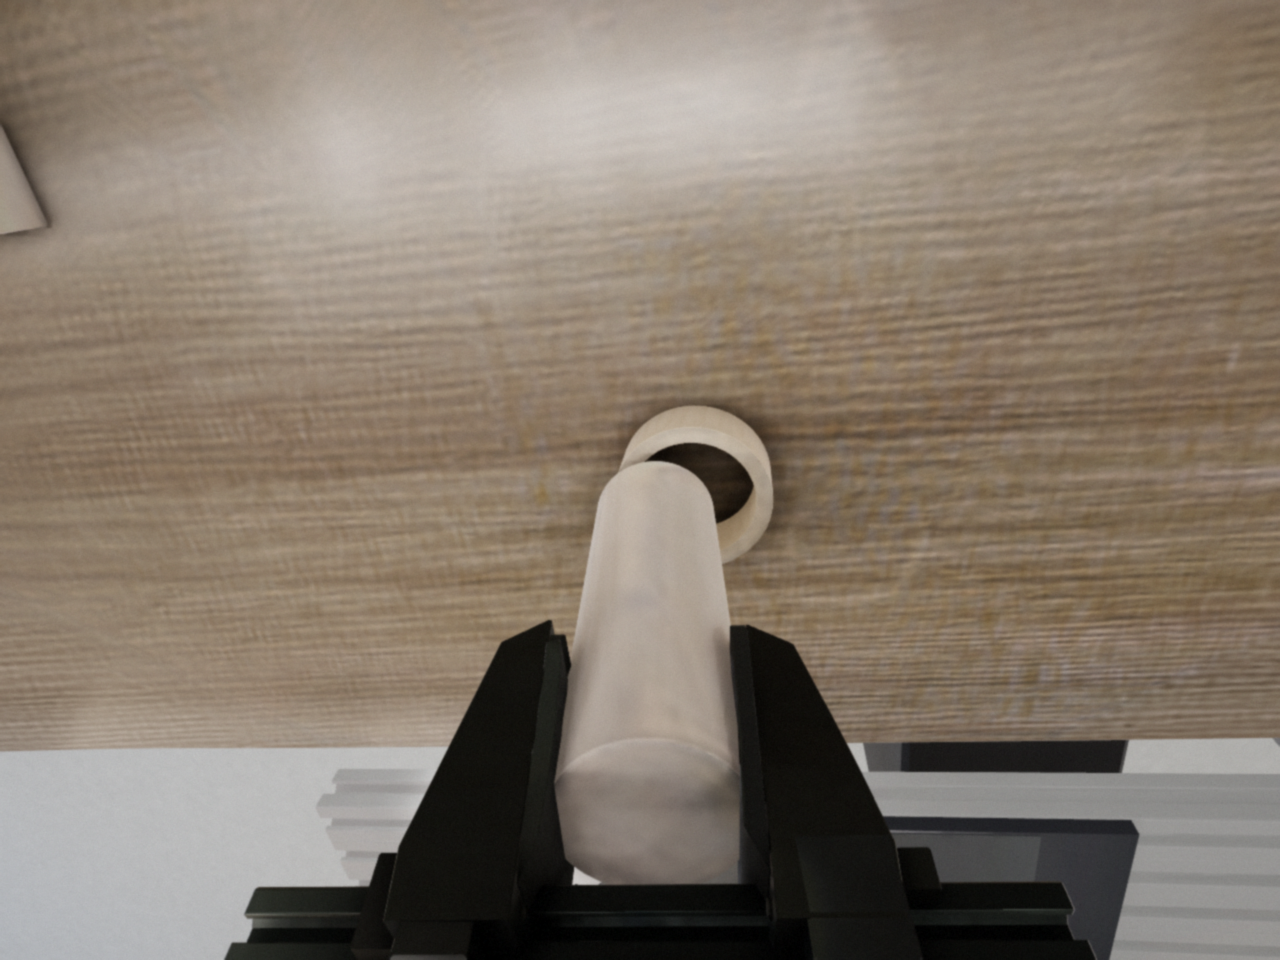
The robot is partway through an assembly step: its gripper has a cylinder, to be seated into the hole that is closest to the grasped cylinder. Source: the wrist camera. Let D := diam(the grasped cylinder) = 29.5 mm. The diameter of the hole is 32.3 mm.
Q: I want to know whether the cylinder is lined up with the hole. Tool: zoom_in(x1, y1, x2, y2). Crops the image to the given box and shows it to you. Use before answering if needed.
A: zoom_in(310, 320, 930, 940)
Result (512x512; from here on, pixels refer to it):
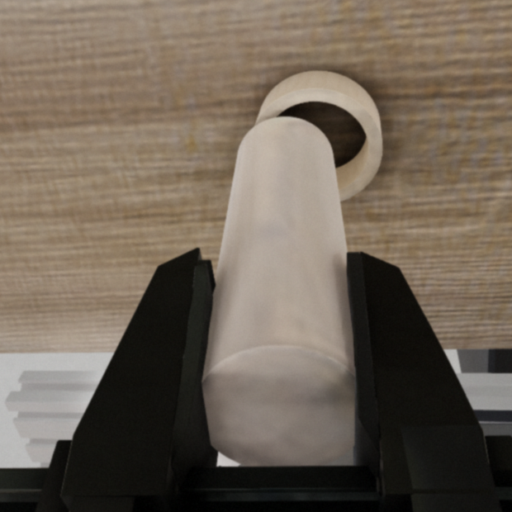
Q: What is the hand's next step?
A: Swing the cylinder's rear end 5.3 degrees to the left and 2.1 degrees further from the camera, pivoting on its leading end. Move the cylinder 0.0088 m to the right and 0.0026 m nearer to the camera. Then slide it straight in.
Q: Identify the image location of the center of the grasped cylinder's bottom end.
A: [285, 160]
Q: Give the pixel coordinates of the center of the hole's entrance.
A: [315, 149]
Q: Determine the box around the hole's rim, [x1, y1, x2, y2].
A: [265, 101, 367, 193]
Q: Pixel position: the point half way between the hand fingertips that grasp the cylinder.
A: [282, 292]
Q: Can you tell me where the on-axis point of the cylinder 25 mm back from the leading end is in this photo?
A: [284, 202]
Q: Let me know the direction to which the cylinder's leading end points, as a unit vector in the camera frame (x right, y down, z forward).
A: [0.03, -0.42, 0.91]
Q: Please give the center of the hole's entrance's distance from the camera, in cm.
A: 18.6 cm
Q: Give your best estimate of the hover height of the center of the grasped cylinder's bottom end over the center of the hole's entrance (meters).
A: 0.0051
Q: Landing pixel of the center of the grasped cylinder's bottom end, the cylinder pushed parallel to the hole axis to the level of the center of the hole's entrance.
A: [286, 152]
